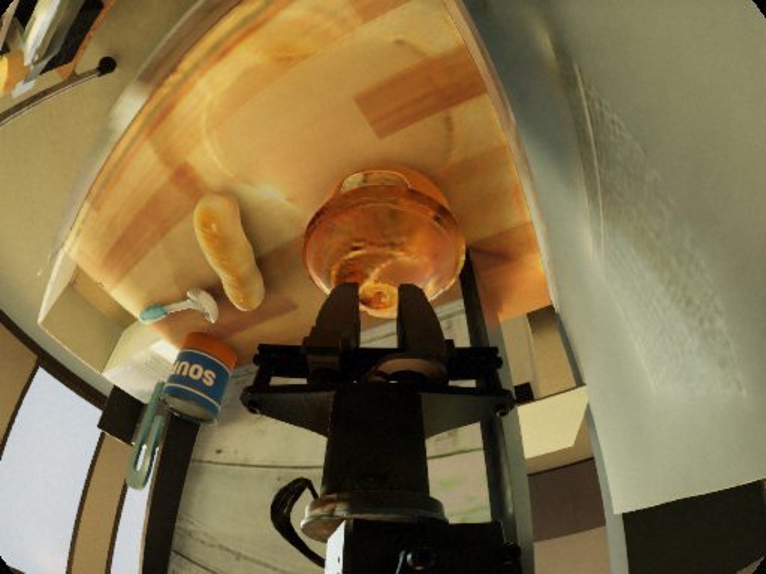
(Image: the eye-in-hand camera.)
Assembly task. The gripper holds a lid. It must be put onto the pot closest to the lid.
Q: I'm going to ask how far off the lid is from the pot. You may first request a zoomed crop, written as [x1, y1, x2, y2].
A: [190, 0, 530, 340]
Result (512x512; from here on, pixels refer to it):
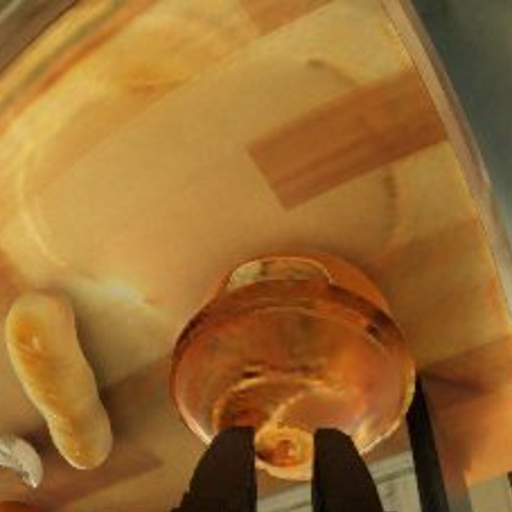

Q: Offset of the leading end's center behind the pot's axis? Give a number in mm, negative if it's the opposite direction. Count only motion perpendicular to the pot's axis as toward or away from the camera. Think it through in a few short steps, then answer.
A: Leading end at (287, 396), pot at (291, 389)
Gap along the axis ≈ 4.9 mm
Pushed straight on, it lands at (288, 387)
Its miss has a component of 1.5 px toward the viewer
Scale that way ≈ 2.11 px/mm
Offset = 1.5 / 2.11 = 0.7 mm
So: -0.7

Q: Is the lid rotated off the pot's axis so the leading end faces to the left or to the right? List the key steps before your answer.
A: Leading end at (287, 396)
20 mm back along its center line: (286, 440)
If it were straight, that would be at (284, 437)
The difference has a component of 1.9 px to the right
At about 3.08 px/mm, that's 1.9 / 3.08 = 0.6 mm
Its rear end leans asin(0.6 / 20) = 2° that way, so its leading end points to the left
So: left

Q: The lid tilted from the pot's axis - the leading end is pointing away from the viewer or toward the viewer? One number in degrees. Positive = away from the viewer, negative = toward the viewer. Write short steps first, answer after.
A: If it were straight, the lid would be seen about 41° from end-on
It's seen about 45° from end-on
Its rear end leans 45 - 41 = 4° away from the viewer, so its leading end points toward the viewer
So: -4
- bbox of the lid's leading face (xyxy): [169, 297, 406, 467]
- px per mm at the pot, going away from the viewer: 2.1
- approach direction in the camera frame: [0.04, -0.71, 0.70]
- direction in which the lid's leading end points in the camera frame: [0.01, -0.75, 0.66]
